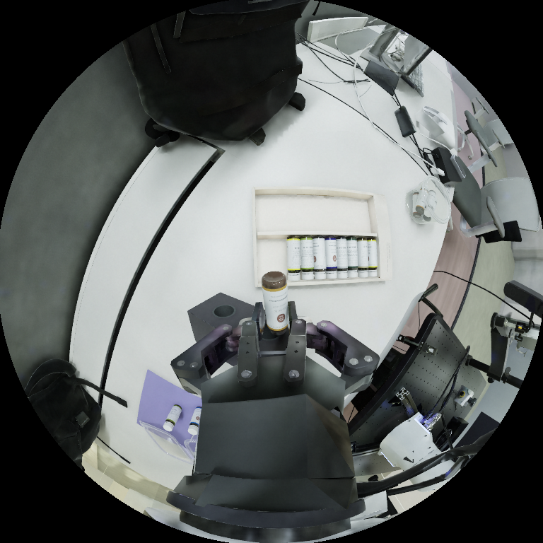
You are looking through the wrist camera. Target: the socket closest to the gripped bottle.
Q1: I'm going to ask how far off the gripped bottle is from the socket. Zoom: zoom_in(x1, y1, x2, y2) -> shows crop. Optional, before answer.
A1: zoom_in(210, 250, 310, 350)
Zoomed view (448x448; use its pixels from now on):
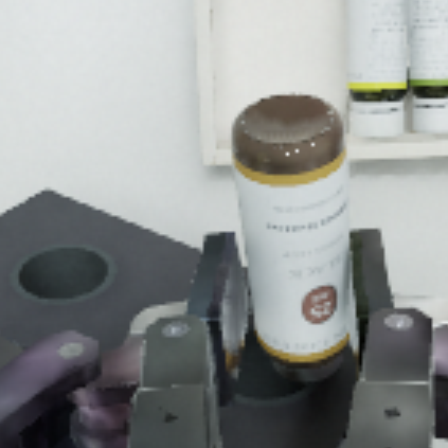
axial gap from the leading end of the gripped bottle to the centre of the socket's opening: 2.2 mm
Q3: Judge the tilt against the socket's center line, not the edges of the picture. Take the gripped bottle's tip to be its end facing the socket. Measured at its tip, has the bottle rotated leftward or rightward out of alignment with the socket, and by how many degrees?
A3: Rightward, 5.1°
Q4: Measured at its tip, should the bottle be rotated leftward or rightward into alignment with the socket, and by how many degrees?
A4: Leftward, 5.1°
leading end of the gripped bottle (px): (307, 355)
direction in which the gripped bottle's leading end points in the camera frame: [0.08, 0.85, 0.51]
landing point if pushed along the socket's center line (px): (306, 362)
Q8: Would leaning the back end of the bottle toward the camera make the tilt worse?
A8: Yes
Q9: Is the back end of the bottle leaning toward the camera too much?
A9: Yes
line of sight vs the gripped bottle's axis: 41.5°
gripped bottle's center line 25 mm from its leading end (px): (301, 285)
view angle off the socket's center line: 48.9°
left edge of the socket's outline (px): (211, 361)
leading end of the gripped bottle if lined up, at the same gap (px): (264, 356)
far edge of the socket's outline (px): (266, 330)
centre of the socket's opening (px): (264, 363)
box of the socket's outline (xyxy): [211, 330, 317, 399]
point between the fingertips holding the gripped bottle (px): (299, 269)
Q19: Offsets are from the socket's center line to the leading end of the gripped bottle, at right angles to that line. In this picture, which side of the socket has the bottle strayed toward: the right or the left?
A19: It has strayed toward the right.
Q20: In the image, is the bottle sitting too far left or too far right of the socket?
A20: Right
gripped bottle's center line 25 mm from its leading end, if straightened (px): (310, 276)
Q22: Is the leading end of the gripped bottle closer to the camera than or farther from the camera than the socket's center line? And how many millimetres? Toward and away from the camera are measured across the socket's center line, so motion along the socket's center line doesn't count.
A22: 0.8 mm farther
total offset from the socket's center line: 10.8 mm
